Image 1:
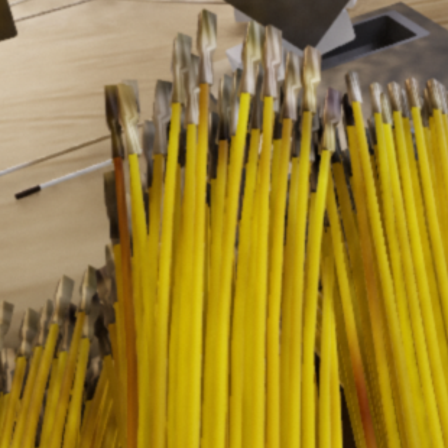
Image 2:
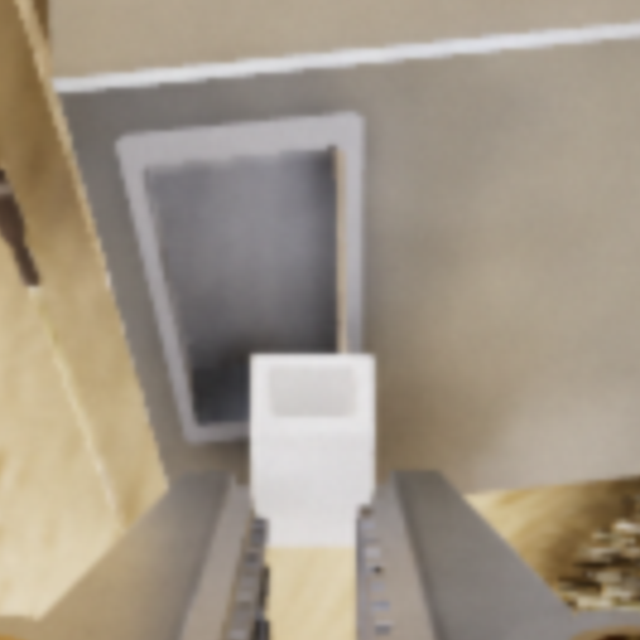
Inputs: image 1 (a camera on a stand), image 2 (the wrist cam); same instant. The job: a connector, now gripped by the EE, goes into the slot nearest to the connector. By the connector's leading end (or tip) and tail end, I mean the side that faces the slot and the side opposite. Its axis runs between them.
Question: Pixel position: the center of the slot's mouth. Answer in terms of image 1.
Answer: [343, 44]

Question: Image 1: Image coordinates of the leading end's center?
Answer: [294, 57]

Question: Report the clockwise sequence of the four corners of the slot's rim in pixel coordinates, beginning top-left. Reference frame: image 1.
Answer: [270, 52], [386, 14], [418, 35], [295, 77]

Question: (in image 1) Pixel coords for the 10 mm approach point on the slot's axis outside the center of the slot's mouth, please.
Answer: [338, 5]

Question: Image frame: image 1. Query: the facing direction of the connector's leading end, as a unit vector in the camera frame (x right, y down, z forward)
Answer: [0.33, 0.87, 0.36]

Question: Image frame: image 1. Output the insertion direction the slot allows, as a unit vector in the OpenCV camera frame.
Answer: [0.16, 0.89, 0.42]

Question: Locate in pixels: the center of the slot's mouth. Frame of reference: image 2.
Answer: [259, 306]

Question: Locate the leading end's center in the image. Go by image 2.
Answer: [312, 426]

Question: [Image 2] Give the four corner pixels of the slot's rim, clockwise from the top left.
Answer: [139, 166], [345, 146], [347, 409], [196, 426]

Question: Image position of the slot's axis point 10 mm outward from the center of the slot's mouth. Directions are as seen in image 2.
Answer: [271, 410]

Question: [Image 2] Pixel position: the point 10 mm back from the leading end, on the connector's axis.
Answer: [312, 530]

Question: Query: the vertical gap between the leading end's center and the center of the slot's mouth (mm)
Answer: 3

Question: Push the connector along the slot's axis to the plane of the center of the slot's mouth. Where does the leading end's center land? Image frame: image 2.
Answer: [308, 401]

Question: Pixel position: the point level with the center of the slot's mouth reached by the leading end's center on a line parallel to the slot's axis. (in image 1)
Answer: [296, 67]

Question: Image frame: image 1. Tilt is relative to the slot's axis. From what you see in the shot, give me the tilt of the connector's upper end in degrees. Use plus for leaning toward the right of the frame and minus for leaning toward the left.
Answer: -10°

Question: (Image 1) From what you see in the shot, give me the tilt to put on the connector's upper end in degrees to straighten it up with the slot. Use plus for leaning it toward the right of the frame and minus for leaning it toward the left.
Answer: 10°

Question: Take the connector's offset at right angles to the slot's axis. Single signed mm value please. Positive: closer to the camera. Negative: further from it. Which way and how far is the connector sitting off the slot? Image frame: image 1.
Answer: 9

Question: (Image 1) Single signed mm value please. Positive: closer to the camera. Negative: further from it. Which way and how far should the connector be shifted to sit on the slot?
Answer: -9

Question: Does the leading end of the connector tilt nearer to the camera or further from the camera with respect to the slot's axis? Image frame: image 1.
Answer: nearer

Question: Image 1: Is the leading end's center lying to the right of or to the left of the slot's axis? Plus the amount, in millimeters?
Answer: 11 mm left

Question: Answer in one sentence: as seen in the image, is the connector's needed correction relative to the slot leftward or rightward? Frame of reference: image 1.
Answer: Its needed correction is rightward.

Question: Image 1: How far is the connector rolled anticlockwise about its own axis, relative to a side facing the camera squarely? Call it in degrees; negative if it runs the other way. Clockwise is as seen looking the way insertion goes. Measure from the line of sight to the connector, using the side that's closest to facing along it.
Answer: 14

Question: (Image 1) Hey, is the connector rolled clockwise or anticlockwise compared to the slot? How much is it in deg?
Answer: 2° clockwise

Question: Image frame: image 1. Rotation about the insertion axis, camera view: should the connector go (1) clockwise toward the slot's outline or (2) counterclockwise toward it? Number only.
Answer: 2
